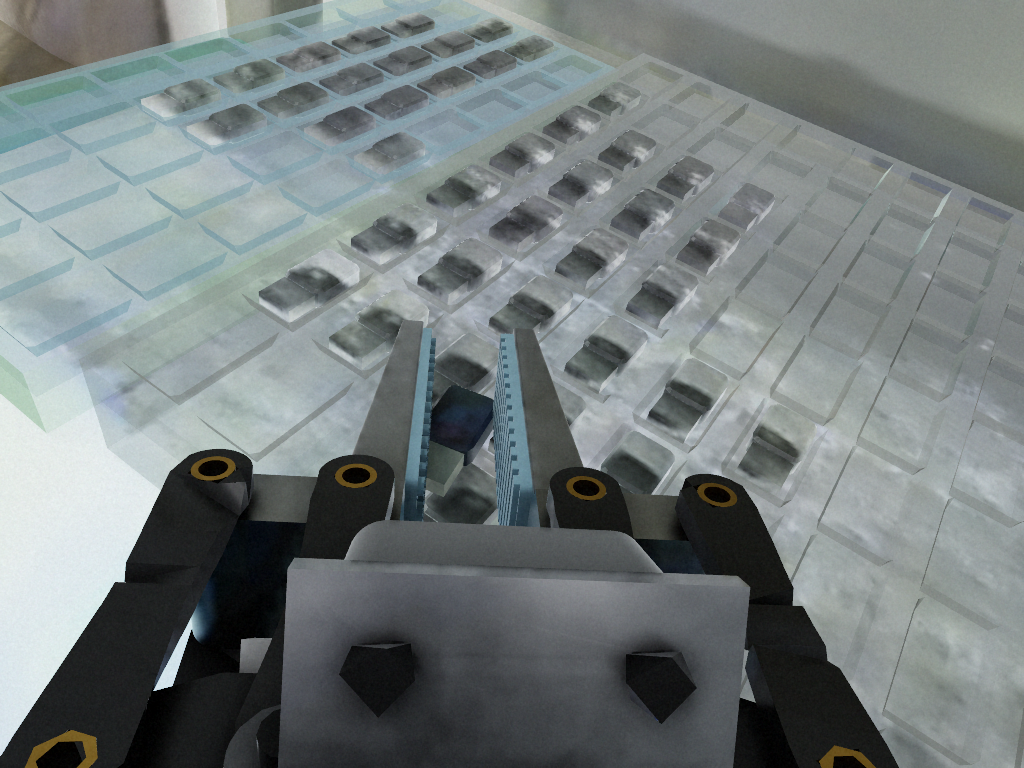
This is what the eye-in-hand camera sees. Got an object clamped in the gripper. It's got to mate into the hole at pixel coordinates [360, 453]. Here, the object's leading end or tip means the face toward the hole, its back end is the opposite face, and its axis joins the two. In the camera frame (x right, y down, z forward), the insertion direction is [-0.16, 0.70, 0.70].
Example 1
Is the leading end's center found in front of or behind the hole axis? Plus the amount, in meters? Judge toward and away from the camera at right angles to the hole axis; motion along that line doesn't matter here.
0.0006 m in front
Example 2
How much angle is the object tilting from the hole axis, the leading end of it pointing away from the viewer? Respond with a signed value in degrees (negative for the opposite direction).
-1
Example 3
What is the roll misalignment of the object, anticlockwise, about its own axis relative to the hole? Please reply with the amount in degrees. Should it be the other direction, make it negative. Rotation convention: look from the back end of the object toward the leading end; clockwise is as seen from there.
11
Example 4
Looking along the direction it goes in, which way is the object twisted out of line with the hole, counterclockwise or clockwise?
It's twisted 11° counterclockwise out of line.
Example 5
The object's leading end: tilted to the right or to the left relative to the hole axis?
Right
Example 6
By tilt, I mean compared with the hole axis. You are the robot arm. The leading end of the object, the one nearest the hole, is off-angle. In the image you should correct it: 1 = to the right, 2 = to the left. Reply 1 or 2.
2
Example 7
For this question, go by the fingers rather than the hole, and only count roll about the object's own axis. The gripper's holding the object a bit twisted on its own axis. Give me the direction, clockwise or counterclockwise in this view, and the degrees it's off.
Clockwise, 25°
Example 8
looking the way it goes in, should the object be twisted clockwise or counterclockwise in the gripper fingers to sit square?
counterclockwise
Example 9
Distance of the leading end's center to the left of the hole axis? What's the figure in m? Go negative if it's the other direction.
-0.0208
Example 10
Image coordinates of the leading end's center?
(448, 448)
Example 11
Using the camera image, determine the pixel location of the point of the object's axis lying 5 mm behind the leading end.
(449, 434)
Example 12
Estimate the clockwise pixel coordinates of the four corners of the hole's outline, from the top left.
(277, 474), (377, 395), (436, 433), (340, 520)
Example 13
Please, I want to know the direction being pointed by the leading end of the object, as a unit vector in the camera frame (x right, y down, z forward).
[-0.10, 0.71, 0.69]
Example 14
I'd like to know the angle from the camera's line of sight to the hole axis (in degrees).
39
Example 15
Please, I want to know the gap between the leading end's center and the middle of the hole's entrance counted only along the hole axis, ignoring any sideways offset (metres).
0.0055
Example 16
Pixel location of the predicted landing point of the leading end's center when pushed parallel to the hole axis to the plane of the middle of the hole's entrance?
(446, 462)
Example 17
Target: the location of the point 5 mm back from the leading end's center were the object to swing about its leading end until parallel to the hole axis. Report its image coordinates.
(450, 434)
